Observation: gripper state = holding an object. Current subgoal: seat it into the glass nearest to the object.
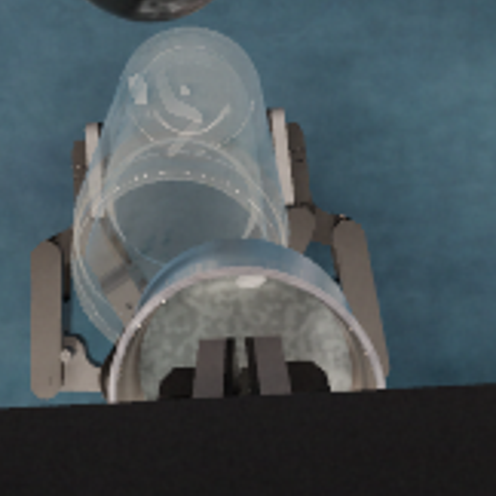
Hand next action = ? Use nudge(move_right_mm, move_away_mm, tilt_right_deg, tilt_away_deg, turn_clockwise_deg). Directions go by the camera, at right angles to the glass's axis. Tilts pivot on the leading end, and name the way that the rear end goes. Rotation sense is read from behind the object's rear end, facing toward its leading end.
nudge(-16.1, 18.0, 1, 6, 0)
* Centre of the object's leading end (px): (243, 349)
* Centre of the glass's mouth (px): (177, 269)
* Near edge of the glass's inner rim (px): (178, 179)
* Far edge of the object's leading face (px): (240, 458)
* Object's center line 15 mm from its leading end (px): (244, 384)
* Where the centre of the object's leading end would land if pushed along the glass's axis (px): (235, 212)
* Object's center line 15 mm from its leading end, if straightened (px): (245, 392)
